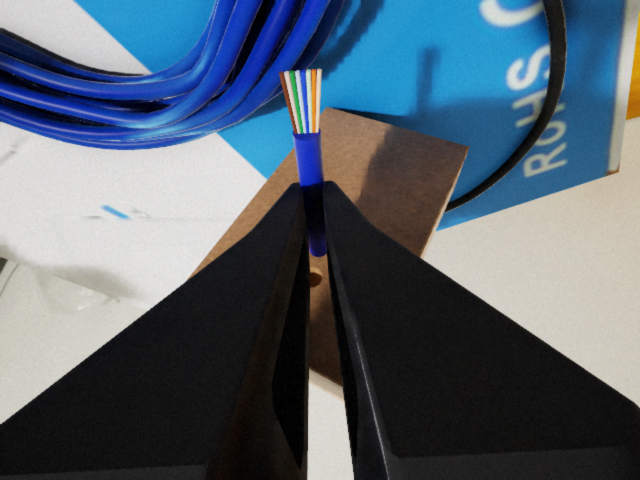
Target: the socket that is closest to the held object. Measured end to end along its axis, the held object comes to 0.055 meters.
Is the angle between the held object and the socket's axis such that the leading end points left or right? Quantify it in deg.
left, 1 degree

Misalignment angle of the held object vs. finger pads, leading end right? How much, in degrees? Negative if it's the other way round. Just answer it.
0

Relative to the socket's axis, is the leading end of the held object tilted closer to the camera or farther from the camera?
closer

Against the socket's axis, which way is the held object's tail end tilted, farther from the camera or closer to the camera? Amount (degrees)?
farther, 4 degrees

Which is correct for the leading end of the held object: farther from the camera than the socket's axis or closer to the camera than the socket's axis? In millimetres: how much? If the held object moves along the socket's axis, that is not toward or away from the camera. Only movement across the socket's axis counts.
farther, 1.5 mm

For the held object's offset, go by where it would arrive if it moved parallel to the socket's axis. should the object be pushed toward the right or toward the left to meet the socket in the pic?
toward the left

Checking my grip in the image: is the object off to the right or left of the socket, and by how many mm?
Right, 4.1 mm

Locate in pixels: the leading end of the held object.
(319, 249)

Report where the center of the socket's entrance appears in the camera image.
(310, 277)

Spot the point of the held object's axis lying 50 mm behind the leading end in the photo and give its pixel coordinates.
(302, 96)

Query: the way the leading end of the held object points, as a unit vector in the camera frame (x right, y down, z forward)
[0.06, 0.61, 0.79]

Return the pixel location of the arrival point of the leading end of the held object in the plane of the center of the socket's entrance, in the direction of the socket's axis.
(322, 271)

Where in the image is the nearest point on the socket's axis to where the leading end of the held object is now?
(306, 255)

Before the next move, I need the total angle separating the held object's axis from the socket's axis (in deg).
4 degrees
